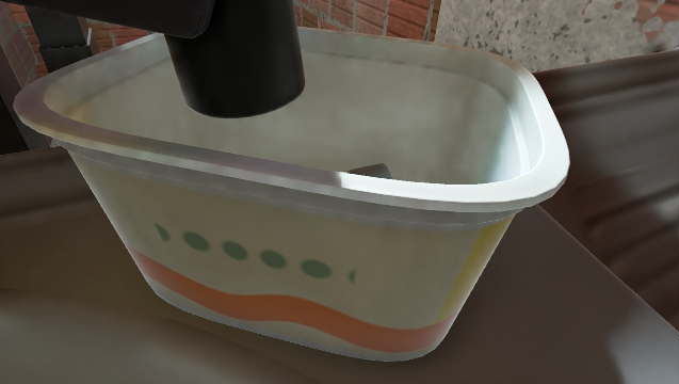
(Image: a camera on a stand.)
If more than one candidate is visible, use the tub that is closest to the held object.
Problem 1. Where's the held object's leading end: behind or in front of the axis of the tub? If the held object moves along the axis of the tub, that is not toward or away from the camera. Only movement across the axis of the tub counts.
in front

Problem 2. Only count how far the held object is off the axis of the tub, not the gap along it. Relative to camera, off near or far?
Near

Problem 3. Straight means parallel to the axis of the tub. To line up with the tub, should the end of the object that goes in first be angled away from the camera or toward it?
toward

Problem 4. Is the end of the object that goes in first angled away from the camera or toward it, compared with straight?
away

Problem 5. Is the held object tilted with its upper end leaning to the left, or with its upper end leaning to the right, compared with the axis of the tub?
left

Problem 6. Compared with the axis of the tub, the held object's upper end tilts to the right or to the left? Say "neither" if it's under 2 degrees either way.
left

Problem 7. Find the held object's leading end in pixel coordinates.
(247, 92)

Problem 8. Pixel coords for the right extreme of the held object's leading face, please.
(305, 85)

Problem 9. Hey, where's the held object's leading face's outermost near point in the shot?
(244, 120)

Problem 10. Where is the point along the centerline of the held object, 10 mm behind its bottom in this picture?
(235, 40)

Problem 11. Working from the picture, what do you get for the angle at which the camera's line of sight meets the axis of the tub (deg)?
70.5

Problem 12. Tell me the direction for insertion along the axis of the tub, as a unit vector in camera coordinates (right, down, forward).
[-0.04, 0.80, 0.60]

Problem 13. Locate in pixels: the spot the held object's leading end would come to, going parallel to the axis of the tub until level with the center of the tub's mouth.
(249, 109)
